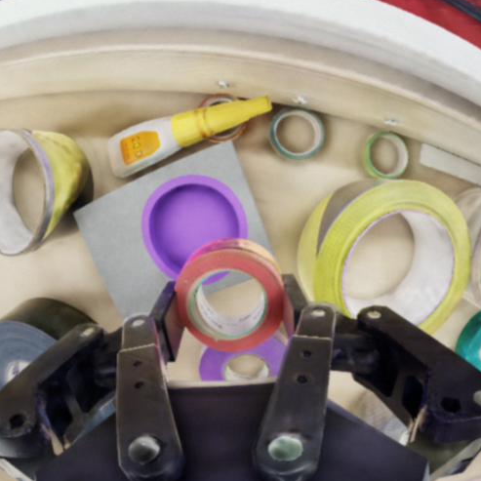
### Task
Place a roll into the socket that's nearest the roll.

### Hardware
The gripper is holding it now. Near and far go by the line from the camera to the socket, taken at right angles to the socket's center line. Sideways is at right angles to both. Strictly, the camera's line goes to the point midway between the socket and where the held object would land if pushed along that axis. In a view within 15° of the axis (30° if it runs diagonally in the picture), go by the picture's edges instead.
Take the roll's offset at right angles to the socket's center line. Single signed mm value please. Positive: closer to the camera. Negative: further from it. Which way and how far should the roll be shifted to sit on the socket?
10

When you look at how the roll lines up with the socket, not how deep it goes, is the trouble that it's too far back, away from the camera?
Yes

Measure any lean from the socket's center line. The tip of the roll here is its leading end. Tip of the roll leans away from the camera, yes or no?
No

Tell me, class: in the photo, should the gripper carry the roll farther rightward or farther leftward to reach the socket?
It should carry it farther leftward.

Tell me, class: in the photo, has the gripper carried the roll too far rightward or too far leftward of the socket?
It has carried it too far rightward.

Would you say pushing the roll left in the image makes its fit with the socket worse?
No
